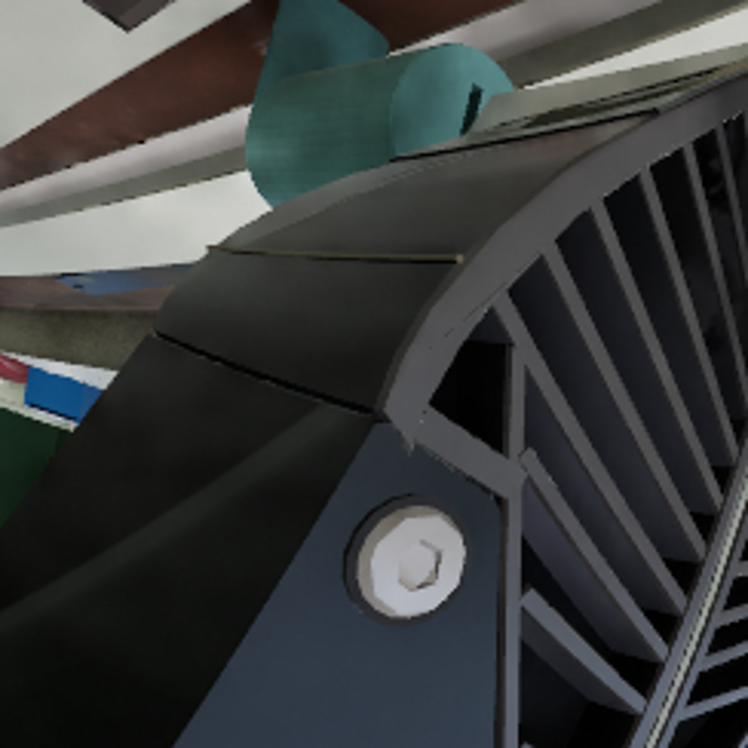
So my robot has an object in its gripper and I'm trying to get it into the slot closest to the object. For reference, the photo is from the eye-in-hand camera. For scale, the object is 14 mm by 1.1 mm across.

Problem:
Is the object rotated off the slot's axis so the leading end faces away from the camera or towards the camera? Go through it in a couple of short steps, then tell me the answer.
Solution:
If it were straight, the object would be seen about 45° from end-on
It's seen about 39° from end-on
Its back end leans 45 - 39 = 6° towards the camera, so its leading end points away from the camera
Answer: away
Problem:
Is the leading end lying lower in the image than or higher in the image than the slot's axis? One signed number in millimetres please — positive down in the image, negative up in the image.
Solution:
0.1
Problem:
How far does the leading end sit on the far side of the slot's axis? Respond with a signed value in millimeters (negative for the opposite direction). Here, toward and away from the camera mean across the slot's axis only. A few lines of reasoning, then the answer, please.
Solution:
Leading end at (466, 137), slot at (466, 136)
Gap along the axis ≈ 5.1 mm
Pushed straight in, it lands at (438, 140)
Its miss has a component of 27.6 px towards the camera
Scale that way ≈ 5.51 px/mm
Offset = 27.6 / 5.51 = 5.0 mm
Answer: -5.0
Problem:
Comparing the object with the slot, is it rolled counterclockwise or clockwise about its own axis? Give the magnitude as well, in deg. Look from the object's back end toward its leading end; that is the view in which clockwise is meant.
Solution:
clockwise, 21°
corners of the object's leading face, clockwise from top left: (491, 95), (496, 101), (440, 182), (434, 176)
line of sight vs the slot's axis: 45°
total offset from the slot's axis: 5.0 mm
